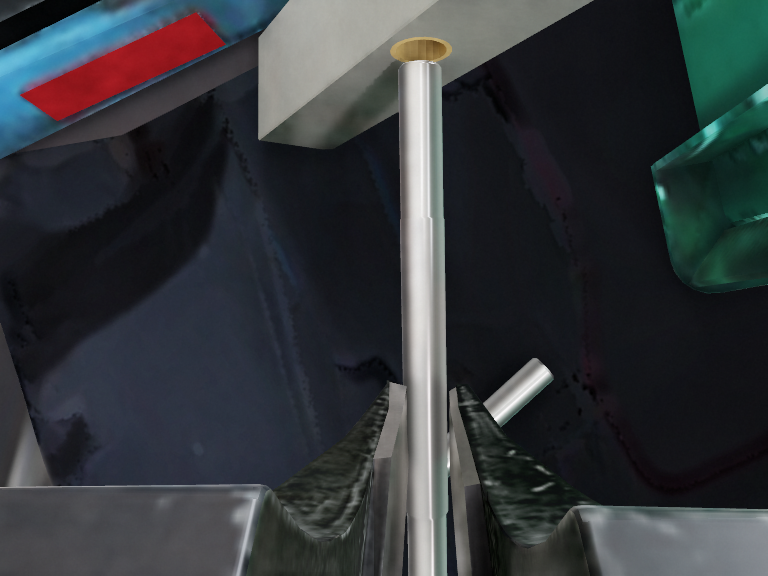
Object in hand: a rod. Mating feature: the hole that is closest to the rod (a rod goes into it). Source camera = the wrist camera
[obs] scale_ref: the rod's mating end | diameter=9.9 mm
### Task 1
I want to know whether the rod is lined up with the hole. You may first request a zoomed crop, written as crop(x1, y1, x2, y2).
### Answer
crop(330, 0, 560, 230)
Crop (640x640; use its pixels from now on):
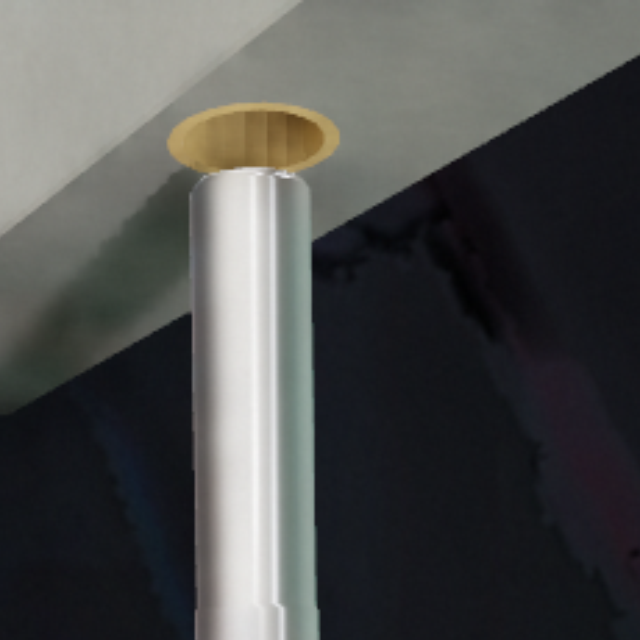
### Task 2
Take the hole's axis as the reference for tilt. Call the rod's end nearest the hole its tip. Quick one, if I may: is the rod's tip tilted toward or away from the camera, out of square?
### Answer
Toward
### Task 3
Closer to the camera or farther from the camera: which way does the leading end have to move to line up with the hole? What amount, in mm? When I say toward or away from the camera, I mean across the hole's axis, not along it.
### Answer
closer, 3 mm
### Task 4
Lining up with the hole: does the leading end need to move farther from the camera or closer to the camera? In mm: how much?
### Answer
closer, 3 mm
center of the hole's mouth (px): [253, 142]
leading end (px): [249, 182]
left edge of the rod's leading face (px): [189, 184]
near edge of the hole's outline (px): [253, 109]
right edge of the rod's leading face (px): [310, 179]
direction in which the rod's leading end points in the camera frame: [-0.02, -1.00, -0.06]
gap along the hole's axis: 2 mm
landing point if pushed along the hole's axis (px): [249, 160]
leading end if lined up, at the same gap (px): [253, 164]
